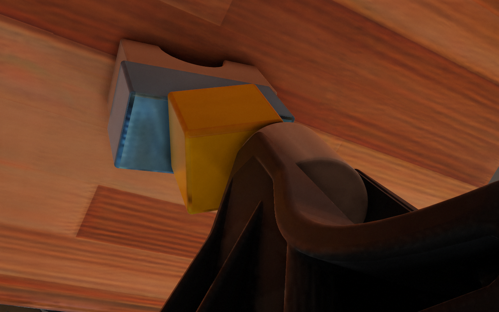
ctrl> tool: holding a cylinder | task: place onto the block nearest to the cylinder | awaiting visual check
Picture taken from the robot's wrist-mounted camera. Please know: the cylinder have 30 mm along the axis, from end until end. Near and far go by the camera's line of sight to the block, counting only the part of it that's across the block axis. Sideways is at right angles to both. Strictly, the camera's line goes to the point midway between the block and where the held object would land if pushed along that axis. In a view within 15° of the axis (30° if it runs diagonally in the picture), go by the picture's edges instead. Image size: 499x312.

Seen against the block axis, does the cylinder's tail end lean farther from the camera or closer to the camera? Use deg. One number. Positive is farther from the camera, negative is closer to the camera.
-12
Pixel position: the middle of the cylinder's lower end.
(281, 167)
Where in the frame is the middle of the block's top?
(235, 170)
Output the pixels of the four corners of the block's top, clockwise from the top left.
(185, 133), (285, 121), (280, 202), (188, 217)
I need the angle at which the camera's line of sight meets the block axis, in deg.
36
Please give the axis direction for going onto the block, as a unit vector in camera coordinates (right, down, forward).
[-0.30, -0.50, 0.81]
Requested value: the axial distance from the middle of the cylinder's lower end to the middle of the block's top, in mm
4
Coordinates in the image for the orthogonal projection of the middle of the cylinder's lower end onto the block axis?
(239, 177)
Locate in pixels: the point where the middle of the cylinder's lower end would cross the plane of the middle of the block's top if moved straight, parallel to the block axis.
(276, 160)
